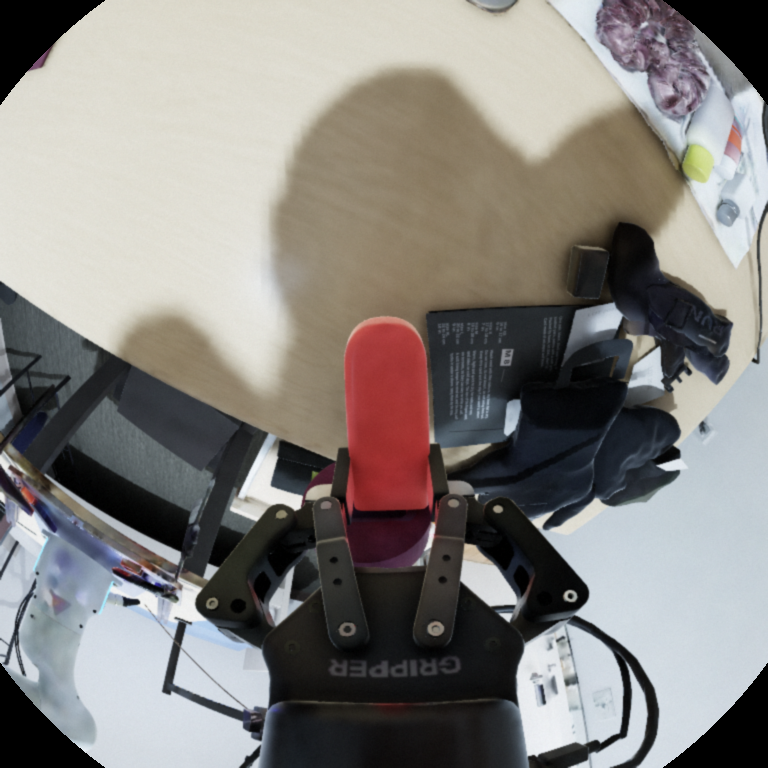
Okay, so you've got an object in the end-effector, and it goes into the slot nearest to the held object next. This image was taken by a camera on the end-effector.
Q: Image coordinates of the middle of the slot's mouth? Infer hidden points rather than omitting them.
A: [366, 502]
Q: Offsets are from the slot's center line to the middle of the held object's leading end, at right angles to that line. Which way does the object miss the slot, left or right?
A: right
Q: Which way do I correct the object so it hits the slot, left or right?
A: left
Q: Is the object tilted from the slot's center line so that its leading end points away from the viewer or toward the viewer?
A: toward
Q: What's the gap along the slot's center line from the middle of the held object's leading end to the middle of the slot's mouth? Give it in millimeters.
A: 1.7 mm
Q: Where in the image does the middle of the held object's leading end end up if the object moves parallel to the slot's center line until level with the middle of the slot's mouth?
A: [391, 501]
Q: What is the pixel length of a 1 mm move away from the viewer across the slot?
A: 1.4
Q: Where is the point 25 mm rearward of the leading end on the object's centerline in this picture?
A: [390, 469]
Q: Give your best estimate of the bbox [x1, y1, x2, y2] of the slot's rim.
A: [325, 487, 407, 518]
